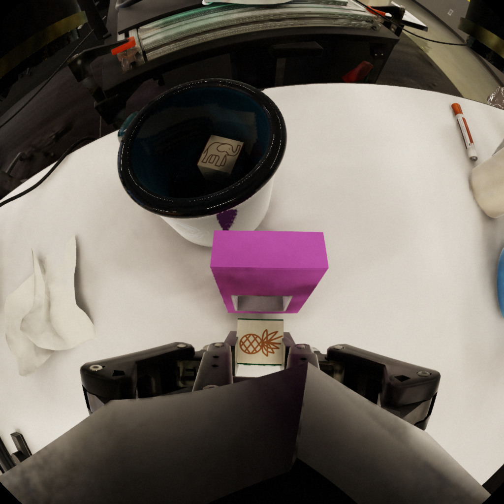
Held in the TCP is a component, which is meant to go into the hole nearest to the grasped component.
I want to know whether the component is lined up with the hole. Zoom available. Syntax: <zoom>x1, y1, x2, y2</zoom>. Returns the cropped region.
<zoom>220, 260, 320, 360</zoom>
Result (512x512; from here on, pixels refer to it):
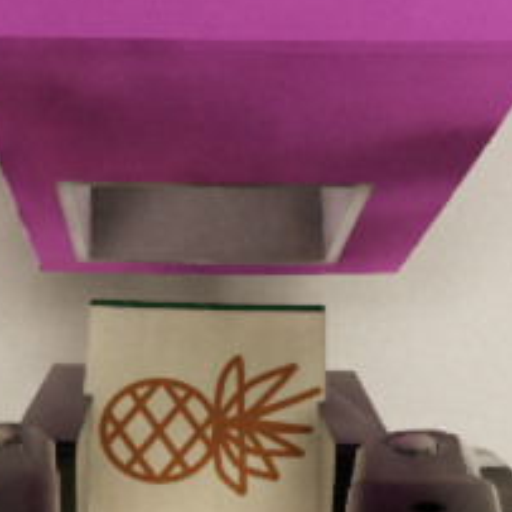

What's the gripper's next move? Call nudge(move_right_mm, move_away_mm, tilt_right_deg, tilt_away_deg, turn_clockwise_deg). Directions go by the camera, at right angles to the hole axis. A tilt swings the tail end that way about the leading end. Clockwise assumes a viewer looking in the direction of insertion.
nudge(0.2, -12.2, 2, 0, 2)

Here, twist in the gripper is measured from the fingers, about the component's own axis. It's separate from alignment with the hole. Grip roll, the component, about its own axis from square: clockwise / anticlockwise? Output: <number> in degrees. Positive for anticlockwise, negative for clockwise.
1.1
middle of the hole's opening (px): (210, 228)
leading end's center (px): (208, 325)
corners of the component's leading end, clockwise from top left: (89, 298), (326, 304), (310, 347), (109, 341)
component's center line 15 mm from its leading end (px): (204, 434)
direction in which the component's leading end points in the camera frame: [0.04, -0.88, 0.48]
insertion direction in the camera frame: [0.02, -0.87, 0.48]
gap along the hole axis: 10.4 mm
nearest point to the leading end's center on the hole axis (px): (210, 306)
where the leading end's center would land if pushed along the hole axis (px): (209, 252)
